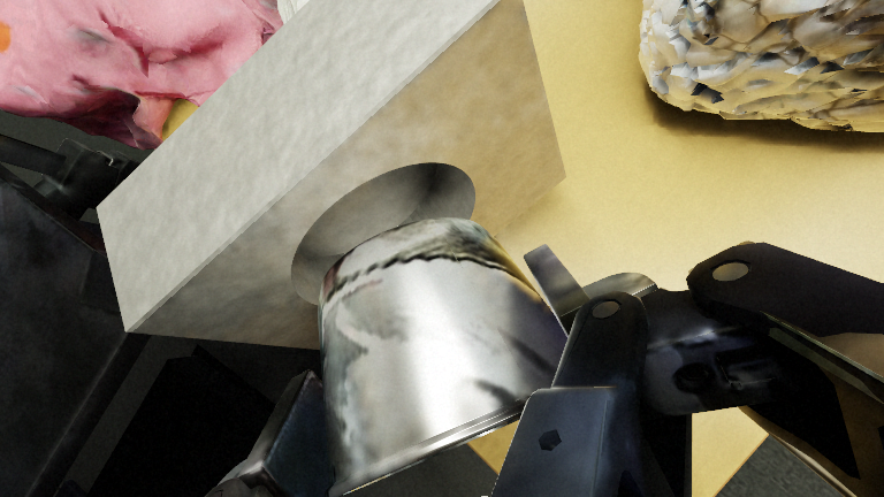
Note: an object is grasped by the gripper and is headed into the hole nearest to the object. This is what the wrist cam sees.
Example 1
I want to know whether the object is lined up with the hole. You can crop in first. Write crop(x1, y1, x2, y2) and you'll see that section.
crop(120, 7, 610, 497)
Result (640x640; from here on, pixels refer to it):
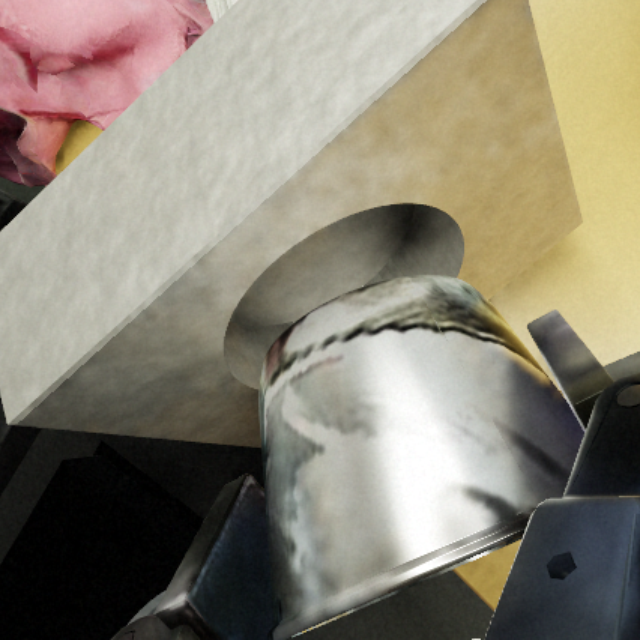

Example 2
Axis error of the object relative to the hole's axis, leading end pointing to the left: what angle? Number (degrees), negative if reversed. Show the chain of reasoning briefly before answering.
Leading end at (374, 338)
50 mm back along its center line: (449, 535)
If it were straight, that would be at (489, 512)
The difference has a component of 46.1 px to the left
At about 4.72 px/mm, that's 46.1 / 4.72 = 9.8 mm
Its tail end leans asin(9.8 / 50) = 11° that way, so its leading end points to the right
So: -11

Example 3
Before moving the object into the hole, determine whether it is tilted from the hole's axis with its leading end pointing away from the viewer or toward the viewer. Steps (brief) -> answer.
If it were straight, the object would be seen about 63° from end-on
It's seen about 66° from end-on
Its tail end leans 66 - 63 = 3° away from the viewer, so its leading end points toward the viewer
So: Toward
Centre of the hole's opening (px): (354, 308)
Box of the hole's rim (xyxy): [223, 203, 463, 391]
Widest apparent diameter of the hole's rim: 271 px
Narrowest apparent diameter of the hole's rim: 142 px
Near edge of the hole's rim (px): (307, 236)
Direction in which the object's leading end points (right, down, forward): [-0.36, -0.83, 0.42]
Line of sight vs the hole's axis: 59 deg
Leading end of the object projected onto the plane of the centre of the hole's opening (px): (354, 308)
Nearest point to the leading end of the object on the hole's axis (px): (374, 338)
